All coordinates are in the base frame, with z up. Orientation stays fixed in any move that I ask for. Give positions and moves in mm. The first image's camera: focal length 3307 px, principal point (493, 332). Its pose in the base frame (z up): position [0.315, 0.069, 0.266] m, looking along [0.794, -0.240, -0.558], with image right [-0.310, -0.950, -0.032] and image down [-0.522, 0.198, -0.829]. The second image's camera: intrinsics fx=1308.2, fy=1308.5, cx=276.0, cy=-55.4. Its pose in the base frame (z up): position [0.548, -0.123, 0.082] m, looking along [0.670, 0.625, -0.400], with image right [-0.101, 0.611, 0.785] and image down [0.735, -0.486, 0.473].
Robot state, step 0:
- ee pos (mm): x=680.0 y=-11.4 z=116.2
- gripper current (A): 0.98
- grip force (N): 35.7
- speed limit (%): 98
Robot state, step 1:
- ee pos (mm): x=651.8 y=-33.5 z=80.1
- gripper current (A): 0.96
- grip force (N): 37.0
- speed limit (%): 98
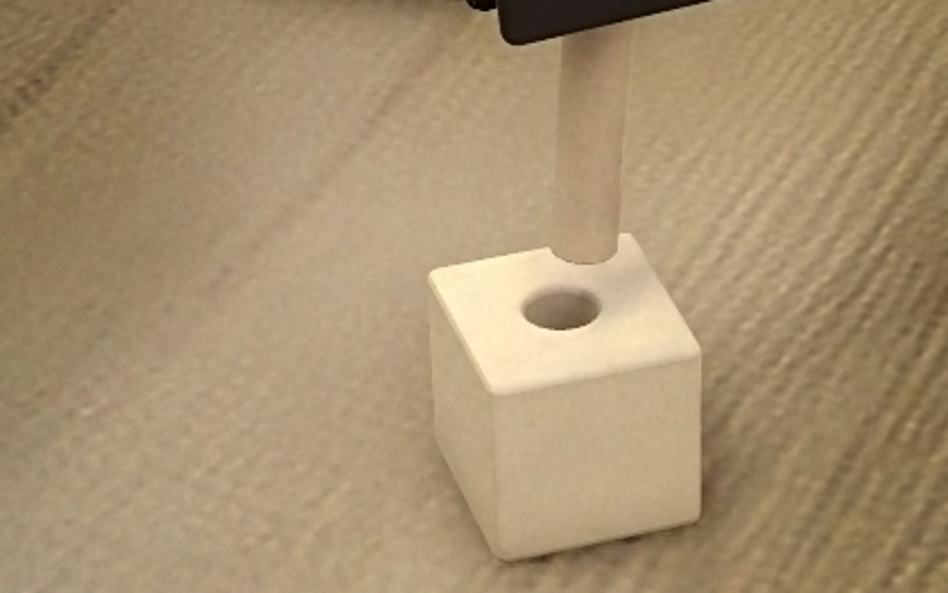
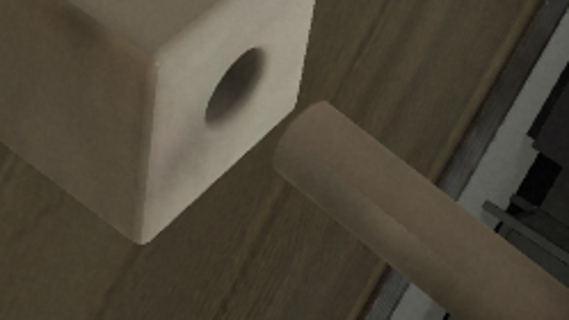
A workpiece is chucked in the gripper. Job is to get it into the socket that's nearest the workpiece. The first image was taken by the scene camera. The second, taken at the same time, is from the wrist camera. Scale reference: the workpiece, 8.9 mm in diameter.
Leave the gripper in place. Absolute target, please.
x=651.8 y=-33.5 z=80.1

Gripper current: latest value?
0.96 A

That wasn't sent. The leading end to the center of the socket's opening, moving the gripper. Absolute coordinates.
x=654.4 y=-31.2 z=70.3
